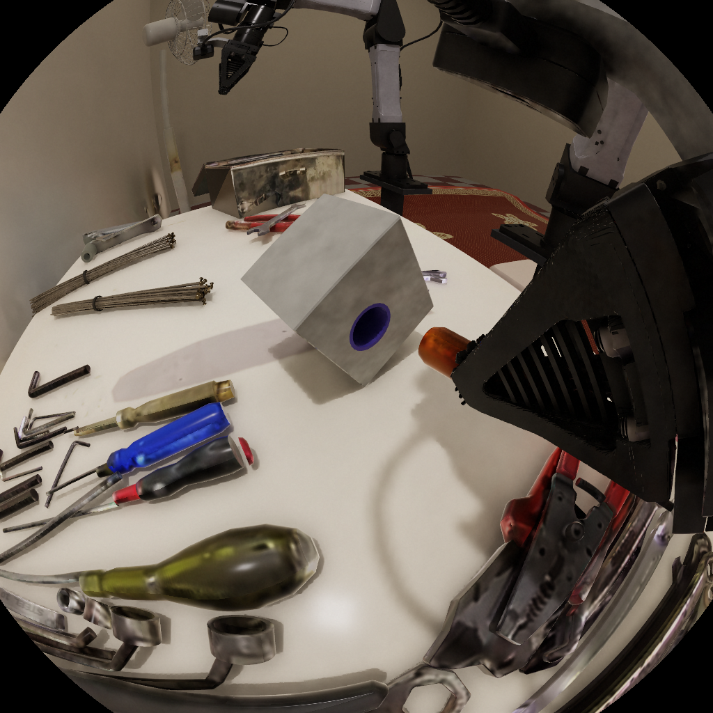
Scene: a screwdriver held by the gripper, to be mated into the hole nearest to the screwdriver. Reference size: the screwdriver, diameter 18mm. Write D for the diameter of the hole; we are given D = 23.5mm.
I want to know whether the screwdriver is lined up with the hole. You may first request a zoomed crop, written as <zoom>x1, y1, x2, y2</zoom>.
<zoom>340, 230, 480, 370</zoom>
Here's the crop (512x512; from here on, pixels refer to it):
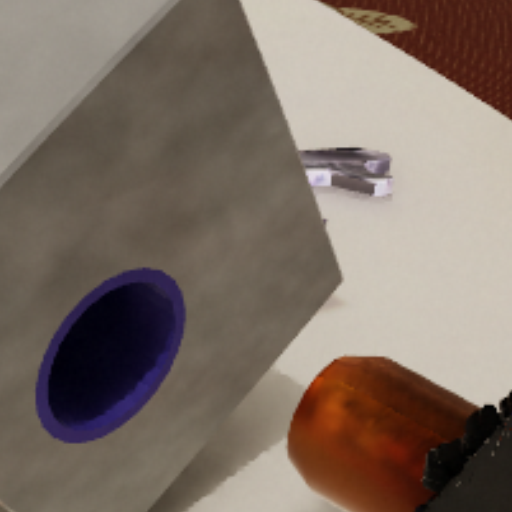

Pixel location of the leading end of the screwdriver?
[325, 411]

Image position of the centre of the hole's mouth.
[113, 358]

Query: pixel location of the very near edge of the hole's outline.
[68, 330]

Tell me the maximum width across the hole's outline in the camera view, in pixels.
170

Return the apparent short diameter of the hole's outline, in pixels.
99

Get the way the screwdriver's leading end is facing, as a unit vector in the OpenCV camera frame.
[-0.68, -0.46, 0.57]

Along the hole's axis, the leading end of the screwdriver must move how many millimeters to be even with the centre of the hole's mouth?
32.7 mm

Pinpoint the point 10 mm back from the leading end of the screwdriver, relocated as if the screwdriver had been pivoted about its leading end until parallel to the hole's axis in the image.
[393, 458]

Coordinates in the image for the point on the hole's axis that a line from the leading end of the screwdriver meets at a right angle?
[296, 491]

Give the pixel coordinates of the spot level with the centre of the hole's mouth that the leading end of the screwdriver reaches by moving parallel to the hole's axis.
[131, 282]

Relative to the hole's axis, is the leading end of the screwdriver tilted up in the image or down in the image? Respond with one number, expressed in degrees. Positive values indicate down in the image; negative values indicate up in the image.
+5

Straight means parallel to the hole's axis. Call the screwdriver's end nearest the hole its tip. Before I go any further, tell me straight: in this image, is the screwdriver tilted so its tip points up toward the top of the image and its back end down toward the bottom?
No

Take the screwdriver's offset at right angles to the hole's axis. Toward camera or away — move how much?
6.5 mm away from the camera.
